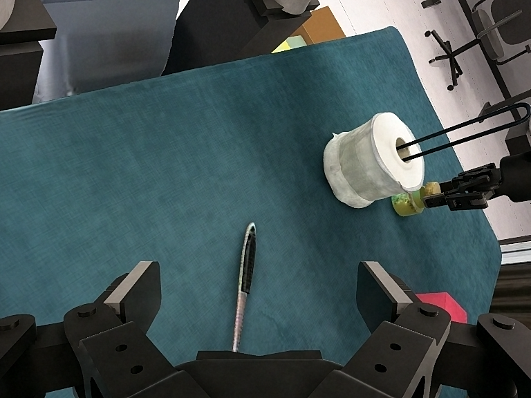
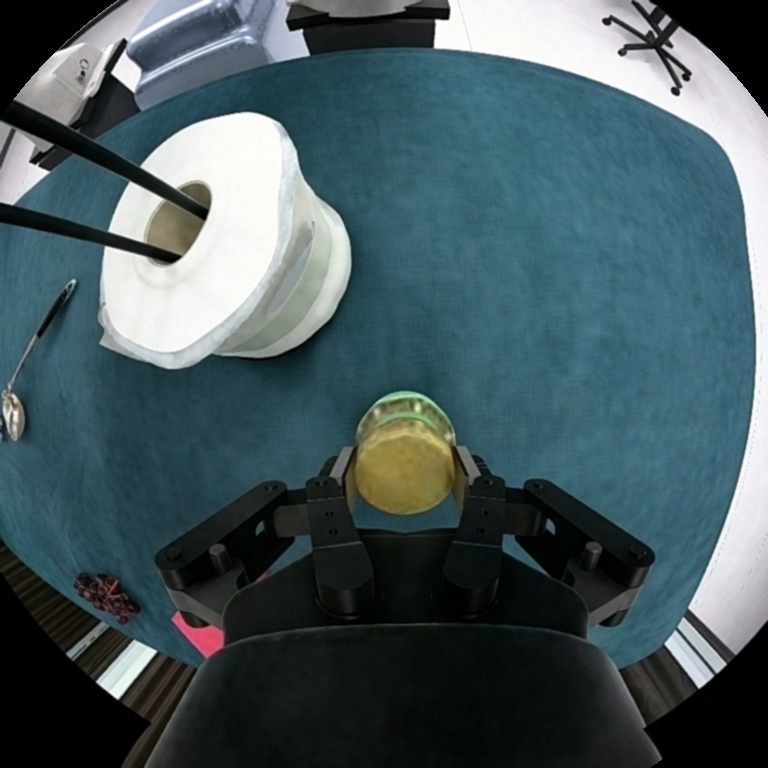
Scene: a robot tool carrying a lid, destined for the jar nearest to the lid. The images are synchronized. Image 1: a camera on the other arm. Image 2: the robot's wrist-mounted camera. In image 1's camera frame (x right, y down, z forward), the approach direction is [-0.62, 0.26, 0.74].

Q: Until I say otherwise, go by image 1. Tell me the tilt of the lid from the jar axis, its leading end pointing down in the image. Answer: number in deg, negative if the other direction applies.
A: -14
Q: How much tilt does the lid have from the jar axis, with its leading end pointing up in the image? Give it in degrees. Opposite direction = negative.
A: 14
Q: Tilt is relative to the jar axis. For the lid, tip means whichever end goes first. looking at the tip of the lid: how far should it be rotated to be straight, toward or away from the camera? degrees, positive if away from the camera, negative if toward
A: +5°
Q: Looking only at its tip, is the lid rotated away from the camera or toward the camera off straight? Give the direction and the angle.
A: Toward the camera, 5°
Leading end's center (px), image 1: (428, 194)
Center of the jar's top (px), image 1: (424, 195)
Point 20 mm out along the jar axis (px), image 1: (435, 193)
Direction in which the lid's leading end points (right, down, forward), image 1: [-0.73, 0.03, 0.68]
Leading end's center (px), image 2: (404, 460)
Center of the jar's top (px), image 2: (405, 456)
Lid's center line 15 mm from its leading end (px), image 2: (404, 479)
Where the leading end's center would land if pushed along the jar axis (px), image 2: (404, 455)
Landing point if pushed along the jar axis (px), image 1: (424, 196)
